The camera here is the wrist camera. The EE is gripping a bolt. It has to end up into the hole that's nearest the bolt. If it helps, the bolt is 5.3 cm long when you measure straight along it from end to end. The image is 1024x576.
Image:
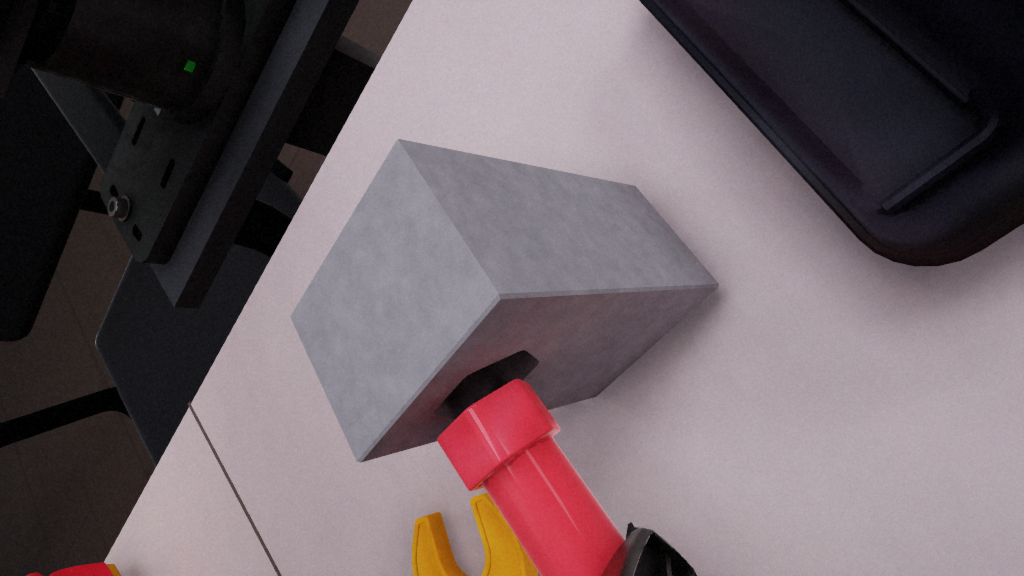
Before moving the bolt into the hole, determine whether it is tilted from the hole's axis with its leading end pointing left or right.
Left
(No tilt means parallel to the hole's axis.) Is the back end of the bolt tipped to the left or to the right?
right
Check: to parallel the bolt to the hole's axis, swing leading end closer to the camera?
No
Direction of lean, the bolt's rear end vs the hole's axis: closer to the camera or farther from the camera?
Farther
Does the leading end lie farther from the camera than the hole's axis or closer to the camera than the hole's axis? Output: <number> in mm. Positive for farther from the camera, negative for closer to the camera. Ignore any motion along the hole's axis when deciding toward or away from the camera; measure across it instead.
0
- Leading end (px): (483, 409)
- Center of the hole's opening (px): (488, 386)
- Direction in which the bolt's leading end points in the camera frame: [-0.57, -0.76, 0.32]
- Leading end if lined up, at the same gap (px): (497, 401)
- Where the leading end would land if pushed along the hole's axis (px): (474, 394)
